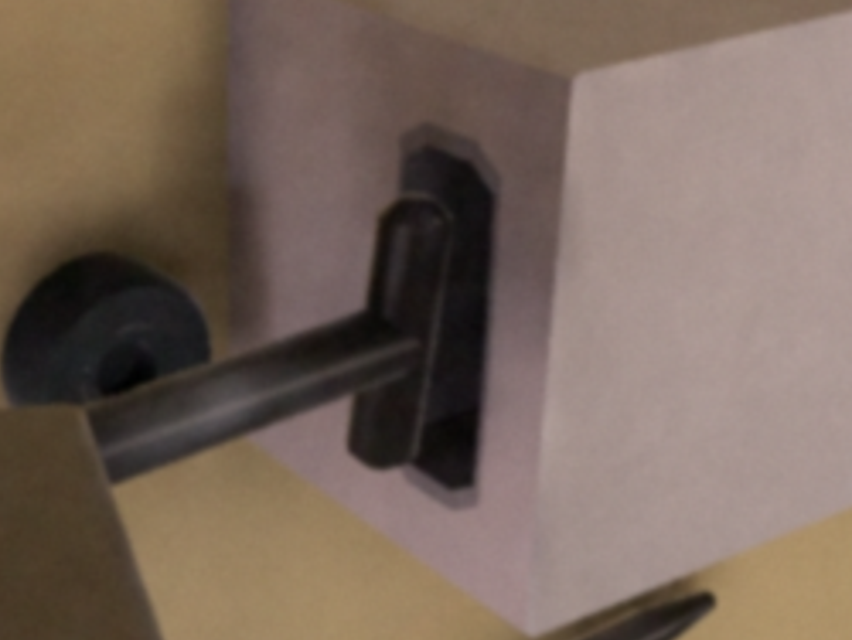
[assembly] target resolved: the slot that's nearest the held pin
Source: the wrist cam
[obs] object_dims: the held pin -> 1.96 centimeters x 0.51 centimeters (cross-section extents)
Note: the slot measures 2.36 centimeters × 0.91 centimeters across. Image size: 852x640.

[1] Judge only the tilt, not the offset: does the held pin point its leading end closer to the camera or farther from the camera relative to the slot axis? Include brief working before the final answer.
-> Leading end at x=422, y=327
20 mm back along its center line: x=187, y=413
If it were straight, that would be at x=164, y=404
The difference has a component of 17.0 px closer to the camera
At about 7.67 px/mm, that's 17.0 / 7.67 = 2.2 mm
Its rear end leans asin(2.2 / 20) = 6° that way, so its leading end points farther from the camera
Answer: Farther

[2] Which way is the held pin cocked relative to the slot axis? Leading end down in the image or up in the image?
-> Up

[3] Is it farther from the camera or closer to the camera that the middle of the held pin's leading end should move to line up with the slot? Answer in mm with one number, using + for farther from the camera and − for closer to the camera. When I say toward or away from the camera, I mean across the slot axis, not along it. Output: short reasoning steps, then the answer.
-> Leading end at x=422, y=327, slot at x=439, y=322
Gap along the axis ≈ 1.1 mm
Pushed straight in, it lands at x=436, y=323
Its miss has a component of 3.5 px farther from the camera
Scale that way ≈ 9.12 px/mm
Offset = 3.5 / 9.12 = 0.4 mm
Answer: -0.4

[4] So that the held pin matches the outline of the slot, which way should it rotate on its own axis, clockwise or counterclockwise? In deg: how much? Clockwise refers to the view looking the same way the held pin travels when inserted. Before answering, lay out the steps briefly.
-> Across its leading end, its midline runs from x=403, y=452 to x=444, y=192
Matched to the slot, that would run from x=414, y=458 to x=431, y=187
So it's rolled about 6° clockwise
Answer: Counterclockwise, 6°
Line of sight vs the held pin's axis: 48°
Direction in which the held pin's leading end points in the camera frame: [0.80, -0.27, 0.54]
